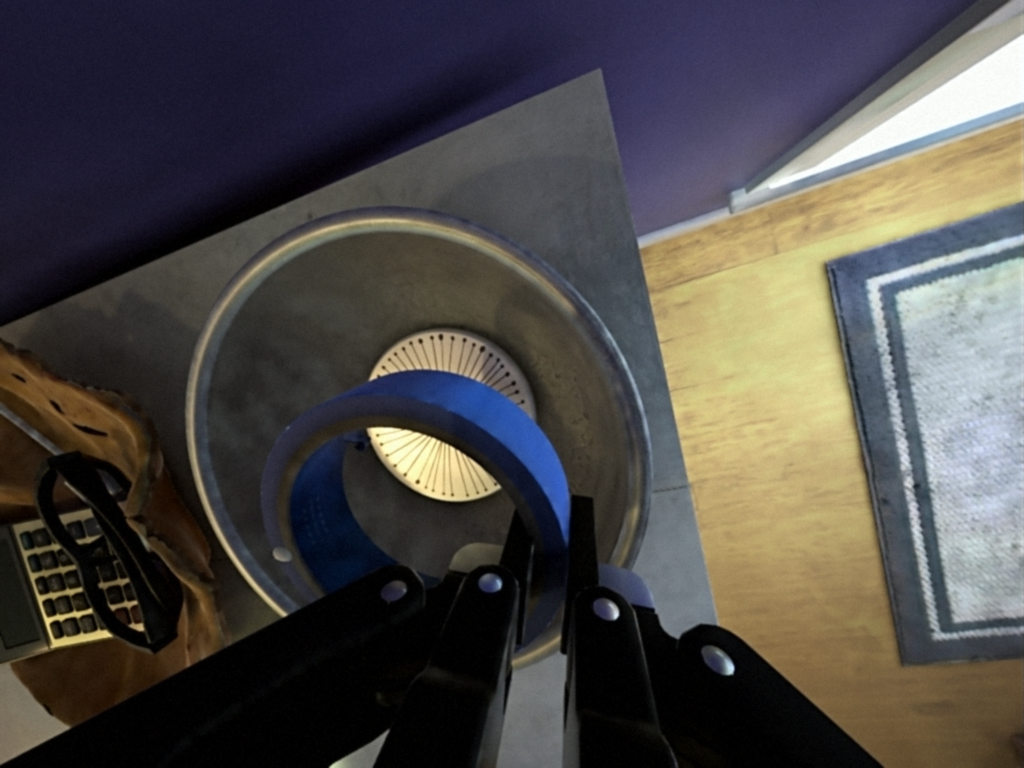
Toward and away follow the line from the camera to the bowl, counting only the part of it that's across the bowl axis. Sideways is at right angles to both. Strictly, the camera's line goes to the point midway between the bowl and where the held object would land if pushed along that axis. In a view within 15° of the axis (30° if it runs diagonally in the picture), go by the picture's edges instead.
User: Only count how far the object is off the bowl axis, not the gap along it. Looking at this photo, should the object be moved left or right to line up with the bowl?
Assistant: It should be moved left.
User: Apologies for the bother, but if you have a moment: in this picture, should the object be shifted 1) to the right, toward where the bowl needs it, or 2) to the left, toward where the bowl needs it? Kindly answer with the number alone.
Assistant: 2
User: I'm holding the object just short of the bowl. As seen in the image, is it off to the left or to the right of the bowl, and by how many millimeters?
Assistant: To the right, 18.5 mm
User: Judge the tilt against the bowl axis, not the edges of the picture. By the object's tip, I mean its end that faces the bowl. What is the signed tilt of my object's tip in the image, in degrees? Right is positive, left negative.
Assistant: -4°
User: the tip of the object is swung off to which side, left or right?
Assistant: left
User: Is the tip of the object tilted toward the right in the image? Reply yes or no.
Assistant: no
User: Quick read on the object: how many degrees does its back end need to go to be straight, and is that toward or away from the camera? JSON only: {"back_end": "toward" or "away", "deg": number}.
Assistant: {"back_end": "toward", "deg": 5}
